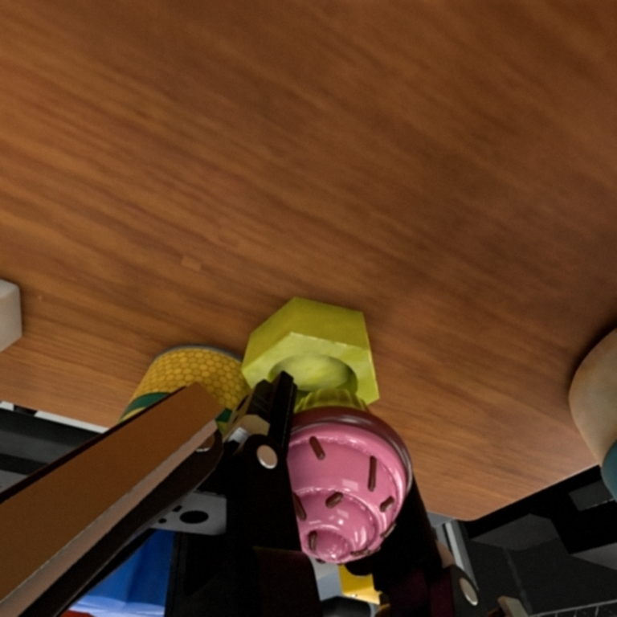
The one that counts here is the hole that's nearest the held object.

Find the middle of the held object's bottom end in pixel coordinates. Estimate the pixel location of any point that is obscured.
[332, 420]
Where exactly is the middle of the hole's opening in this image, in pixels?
[312, 385]
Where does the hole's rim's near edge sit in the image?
[311, 352]
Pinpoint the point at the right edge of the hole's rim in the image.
[358, 386]
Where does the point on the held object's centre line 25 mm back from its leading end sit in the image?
[333, 469]
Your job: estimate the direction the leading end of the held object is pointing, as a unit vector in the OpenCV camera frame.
[0.06, -0.33, 0.94]
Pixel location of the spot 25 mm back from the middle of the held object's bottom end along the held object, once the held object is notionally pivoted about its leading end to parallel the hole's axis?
[334, 483]
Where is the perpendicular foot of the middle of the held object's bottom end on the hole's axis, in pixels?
[311, 410]
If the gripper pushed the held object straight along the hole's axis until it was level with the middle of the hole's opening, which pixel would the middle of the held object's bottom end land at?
[331, 395]
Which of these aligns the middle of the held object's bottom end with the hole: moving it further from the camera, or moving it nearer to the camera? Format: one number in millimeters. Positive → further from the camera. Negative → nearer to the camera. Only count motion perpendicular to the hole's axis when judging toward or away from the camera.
-7
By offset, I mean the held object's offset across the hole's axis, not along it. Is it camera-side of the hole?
No.
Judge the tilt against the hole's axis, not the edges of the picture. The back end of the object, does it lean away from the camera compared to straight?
No
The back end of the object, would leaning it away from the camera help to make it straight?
Yes
